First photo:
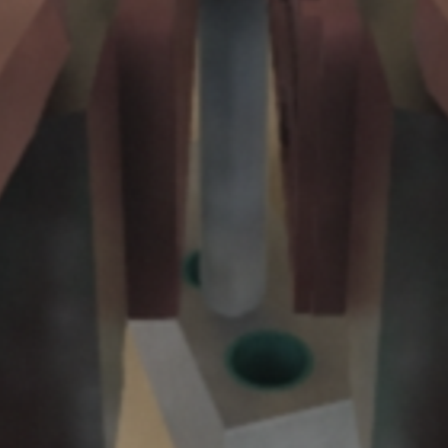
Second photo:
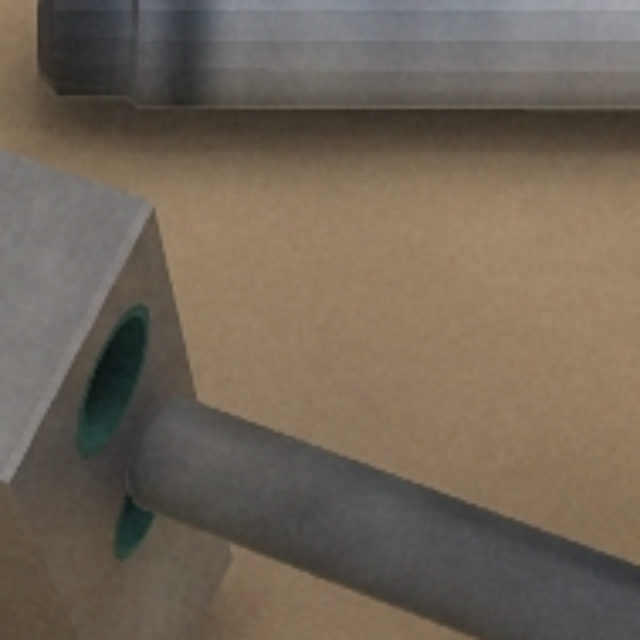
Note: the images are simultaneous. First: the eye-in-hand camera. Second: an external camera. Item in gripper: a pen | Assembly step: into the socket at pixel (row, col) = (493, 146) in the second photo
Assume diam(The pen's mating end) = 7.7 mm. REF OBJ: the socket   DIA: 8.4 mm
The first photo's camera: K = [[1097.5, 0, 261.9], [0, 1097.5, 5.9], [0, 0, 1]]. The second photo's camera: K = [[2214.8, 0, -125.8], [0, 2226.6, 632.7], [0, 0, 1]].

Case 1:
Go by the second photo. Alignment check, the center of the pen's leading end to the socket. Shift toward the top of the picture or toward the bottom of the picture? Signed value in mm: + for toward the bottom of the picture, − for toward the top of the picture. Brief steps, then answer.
Leading end at [146, 446], socket at [146, 493]
Gap along the axis ≈ 0.5 mm
Pushed straight in, it lands at [139, 443]
Its miss has a component of 42.9 px toward the top of the picture
Scale that way ≈ 15.07 px/mm
Offset = 42.9 / 15.07 = 2.8 mm
=> 2.8

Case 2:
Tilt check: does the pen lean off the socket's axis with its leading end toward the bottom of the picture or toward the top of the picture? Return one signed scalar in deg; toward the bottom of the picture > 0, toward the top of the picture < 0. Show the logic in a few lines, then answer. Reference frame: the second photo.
Leading end at [146, 446]
20 mm back along its center line: [435, 557]
If it were straight, that would be at [434, 558]
The difference has a component of 2.2 px toward the top of the picture
At about 16.19 px/mm, that's 2.2 / 16.19 = 0.1 mm
Its back end leans asin(0.1 / 20) = 0° that way
=> 0

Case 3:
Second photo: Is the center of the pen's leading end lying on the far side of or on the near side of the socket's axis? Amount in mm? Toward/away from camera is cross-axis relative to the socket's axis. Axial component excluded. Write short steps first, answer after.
The second photo: leading end at [146, 446], socket at [146, 493]
The first photo: leading end at [233, 299], socket at [220, 268]
Let g be the gap along the axis, d the offset away from the second photo's camera, and s the offset downward in the second photo
s ≈ -2.8 mm
In the second photo it looks -1.2 mm out along the axis: 0.96 g + 0.26 d = -1.2
In the first photo it looks 1.5 mm across the axis (right is positive): -0.6 d + 0.8 s = 1.5
Solving: g = 0.4 mm, d = -6.2 mm
=> near side, 6.2 mm
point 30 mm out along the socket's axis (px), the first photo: [222, 50]
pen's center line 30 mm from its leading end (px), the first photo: [233, 72]
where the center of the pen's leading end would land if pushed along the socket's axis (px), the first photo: [233, 303]
